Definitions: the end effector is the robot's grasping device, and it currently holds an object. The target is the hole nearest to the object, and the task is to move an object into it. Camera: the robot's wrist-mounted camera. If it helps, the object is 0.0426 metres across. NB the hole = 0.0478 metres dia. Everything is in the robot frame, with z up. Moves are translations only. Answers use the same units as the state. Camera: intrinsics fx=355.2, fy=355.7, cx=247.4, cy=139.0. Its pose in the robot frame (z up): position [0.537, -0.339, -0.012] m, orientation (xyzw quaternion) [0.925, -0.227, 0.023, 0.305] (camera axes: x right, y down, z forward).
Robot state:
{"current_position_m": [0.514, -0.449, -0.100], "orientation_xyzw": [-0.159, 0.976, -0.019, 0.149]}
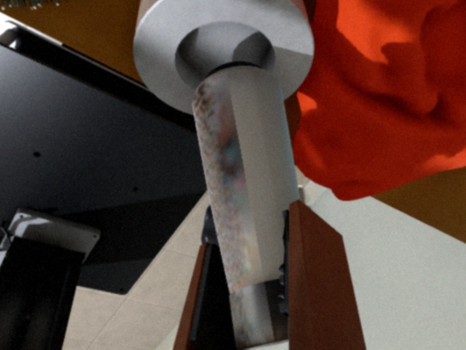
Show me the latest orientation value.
[-0.159, 0.976, -0.019, 0.149]

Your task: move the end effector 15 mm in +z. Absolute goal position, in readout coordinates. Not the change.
[0.514, -0.449, -0.085]

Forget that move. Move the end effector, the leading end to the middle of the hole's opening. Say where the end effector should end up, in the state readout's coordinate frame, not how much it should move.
[0.515, -0.439, -0.103]
